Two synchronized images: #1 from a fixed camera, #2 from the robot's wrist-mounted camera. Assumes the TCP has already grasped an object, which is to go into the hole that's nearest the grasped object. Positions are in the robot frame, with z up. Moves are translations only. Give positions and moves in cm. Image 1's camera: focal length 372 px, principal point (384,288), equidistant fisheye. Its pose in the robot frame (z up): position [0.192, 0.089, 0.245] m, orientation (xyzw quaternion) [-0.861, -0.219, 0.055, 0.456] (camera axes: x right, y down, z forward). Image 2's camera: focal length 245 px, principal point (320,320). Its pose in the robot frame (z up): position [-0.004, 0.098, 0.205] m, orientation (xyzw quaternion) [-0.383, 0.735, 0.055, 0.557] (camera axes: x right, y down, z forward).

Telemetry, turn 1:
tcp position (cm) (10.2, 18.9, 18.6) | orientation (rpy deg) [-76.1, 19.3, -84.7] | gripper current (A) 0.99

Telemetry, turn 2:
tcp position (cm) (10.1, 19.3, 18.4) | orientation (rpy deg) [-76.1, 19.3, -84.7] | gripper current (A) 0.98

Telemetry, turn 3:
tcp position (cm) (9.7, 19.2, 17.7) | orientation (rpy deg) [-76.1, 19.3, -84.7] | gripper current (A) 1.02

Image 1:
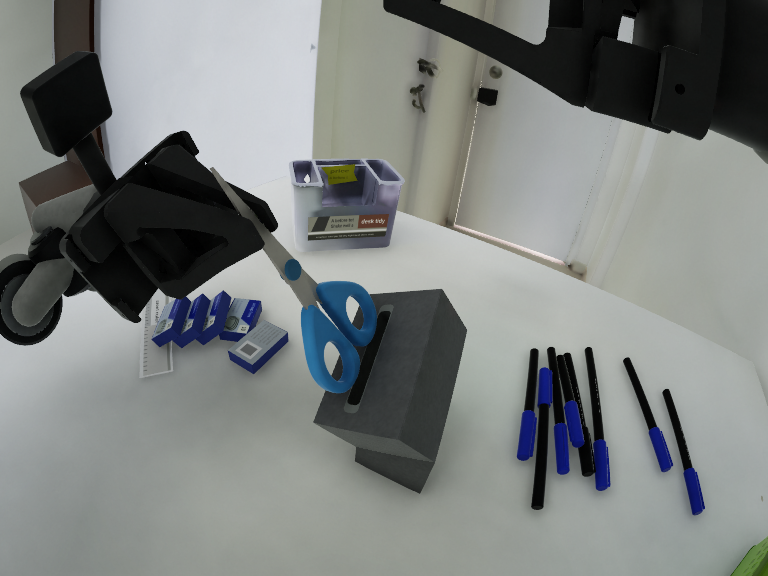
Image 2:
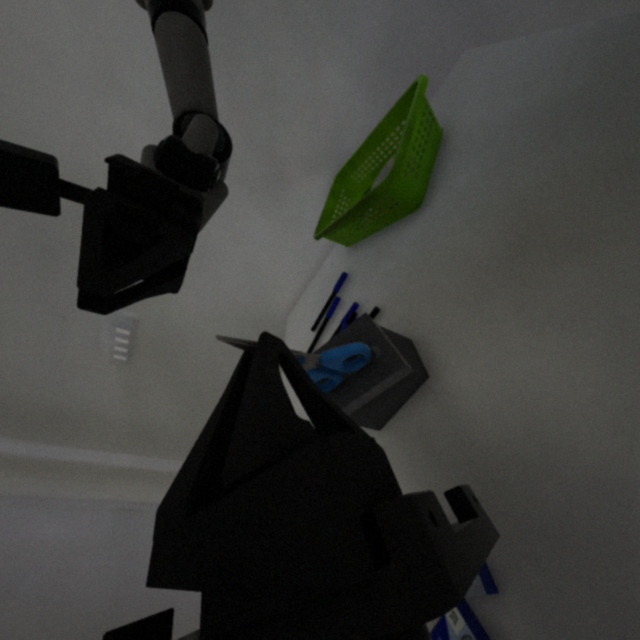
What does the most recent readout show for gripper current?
1.02 A
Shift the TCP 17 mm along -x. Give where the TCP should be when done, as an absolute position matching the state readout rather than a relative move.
(8.0, 19.2, 17.7)
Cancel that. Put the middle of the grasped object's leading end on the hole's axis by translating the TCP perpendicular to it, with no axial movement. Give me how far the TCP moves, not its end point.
(0.2, 0.2, 0.2)
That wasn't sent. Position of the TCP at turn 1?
(10.2, 18.9, 18.6)
